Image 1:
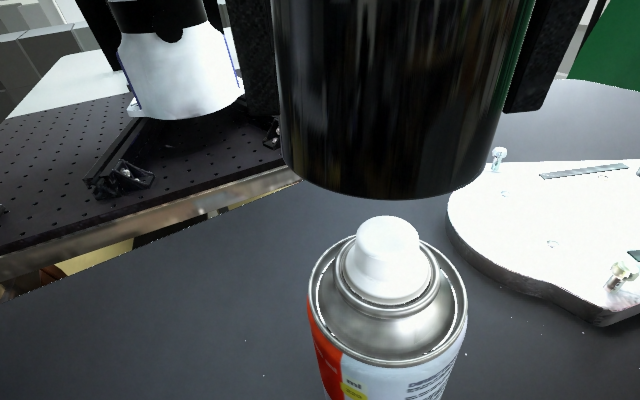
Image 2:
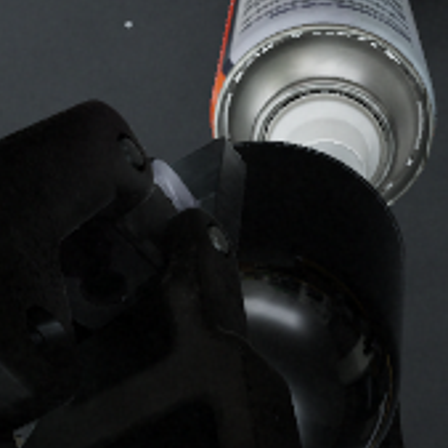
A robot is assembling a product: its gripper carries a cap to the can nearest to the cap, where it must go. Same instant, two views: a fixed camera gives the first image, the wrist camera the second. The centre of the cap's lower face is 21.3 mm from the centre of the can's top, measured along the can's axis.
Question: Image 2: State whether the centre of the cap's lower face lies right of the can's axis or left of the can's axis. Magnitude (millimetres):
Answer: 10.8 mm left
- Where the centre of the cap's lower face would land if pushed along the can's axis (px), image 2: (273, 211)
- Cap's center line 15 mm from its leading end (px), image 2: (260, 307)
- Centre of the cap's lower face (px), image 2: (269, 265)
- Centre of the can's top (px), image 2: (325, 178)
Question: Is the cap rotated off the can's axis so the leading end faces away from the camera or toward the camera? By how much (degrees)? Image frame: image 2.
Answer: 2 deg away
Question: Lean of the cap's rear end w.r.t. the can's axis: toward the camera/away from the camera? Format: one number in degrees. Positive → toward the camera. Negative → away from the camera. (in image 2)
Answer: 2
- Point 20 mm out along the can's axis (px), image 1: (390, 175)
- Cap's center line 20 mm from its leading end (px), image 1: (386, 65)
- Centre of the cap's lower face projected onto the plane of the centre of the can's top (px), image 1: (377, 204)
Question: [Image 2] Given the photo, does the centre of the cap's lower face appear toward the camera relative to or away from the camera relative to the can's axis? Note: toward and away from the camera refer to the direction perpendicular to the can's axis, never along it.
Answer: Away
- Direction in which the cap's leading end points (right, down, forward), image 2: [0.14, -0.51, 0.85]
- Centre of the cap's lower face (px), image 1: (379, 143)
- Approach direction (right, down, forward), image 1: [0.09, 0.78, 0.62]
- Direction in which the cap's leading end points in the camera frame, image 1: [0.02, 0.81, 0.59]
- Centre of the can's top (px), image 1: (387, 234)
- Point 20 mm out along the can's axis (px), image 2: (326, 227)
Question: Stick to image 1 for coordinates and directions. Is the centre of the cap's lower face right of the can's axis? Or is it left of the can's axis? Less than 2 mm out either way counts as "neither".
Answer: Left
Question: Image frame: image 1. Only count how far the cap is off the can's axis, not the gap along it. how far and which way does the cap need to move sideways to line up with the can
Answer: 3.1 mm right
